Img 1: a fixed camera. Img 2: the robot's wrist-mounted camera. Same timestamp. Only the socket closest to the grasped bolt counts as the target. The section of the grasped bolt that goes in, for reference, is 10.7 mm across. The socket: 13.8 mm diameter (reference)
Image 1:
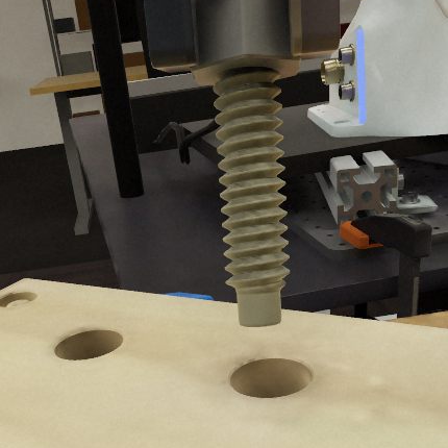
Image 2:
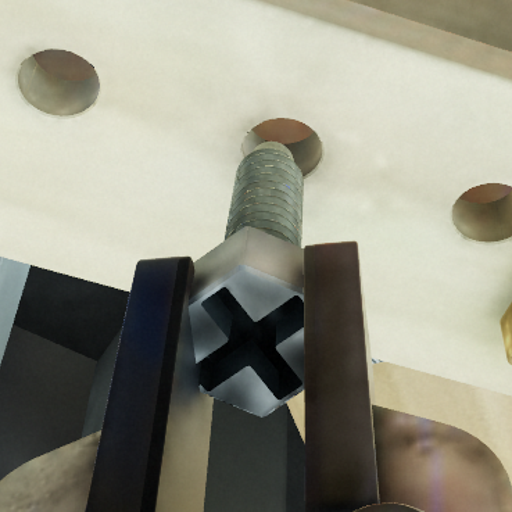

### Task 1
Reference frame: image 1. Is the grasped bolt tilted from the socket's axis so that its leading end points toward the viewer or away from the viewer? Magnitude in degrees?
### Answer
17° toward

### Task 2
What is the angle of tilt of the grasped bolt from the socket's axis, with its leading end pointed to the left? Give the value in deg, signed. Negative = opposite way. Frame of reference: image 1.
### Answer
+1

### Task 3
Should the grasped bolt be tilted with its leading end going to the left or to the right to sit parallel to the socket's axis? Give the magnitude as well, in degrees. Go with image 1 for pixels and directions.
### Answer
1° right

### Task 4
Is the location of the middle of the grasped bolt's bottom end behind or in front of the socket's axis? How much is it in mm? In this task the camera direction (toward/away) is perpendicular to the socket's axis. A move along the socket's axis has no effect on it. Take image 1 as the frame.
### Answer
4.7 mm behind

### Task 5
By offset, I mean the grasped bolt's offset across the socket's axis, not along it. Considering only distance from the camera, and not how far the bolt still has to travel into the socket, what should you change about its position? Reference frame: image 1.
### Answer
Move it closer to the camera
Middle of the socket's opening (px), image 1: (270, 375)
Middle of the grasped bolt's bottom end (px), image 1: (260, 324)
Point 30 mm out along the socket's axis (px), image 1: (257, 202)
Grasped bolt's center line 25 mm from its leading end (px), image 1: (251, 175)
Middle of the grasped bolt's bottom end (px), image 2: (271, 160)
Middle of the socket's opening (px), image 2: (282, 151)
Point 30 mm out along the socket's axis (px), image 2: (279, 288)
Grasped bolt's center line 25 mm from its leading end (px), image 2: (263, 234)
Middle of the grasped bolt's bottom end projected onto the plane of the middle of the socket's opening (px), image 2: (272, 130)
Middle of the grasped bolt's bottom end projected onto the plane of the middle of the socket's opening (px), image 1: (263, 363)

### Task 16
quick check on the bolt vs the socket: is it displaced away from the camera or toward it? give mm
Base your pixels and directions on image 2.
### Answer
toward the camera, 4.5 mm

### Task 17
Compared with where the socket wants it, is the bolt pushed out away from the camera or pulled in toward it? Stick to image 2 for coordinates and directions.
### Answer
Pulled in
